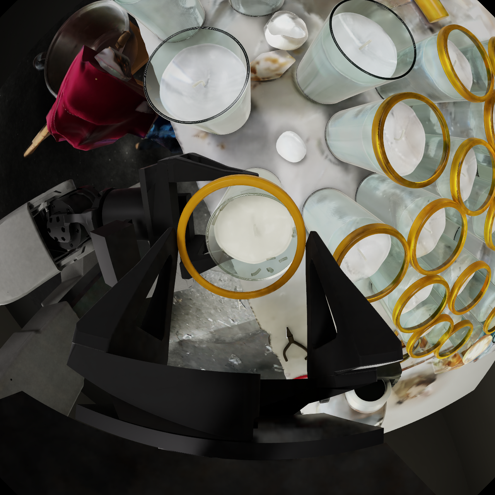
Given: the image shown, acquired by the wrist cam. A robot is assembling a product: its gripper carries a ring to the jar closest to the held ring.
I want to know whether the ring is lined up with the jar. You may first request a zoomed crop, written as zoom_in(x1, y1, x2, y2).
zoom_in(140, 120, 350, 330)
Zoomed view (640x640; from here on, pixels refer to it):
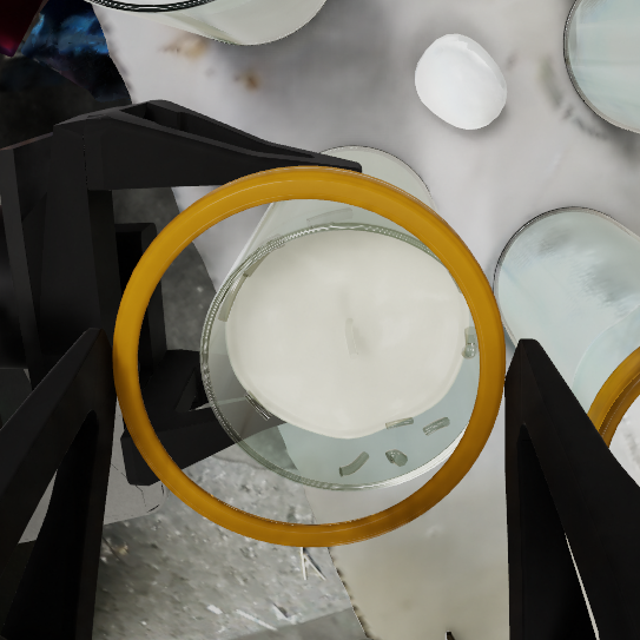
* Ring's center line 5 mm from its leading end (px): (307, 369)
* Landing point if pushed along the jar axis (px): (316, 319)
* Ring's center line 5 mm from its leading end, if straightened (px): (306, 372)
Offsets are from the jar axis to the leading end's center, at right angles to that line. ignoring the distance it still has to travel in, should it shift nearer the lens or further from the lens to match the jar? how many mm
further from the lens, 11.6 mm
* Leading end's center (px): (308, 362)
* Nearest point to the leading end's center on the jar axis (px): (344, 418)
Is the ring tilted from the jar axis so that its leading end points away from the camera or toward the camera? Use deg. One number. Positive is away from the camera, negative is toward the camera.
7.2
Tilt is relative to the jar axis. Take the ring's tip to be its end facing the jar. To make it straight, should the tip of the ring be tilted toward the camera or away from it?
The tip should be tilted 7.2° toward the camera.
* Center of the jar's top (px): (347, 369)
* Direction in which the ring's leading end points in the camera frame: [0.02, -0.33, 0.94]
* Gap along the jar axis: 23.9 mm
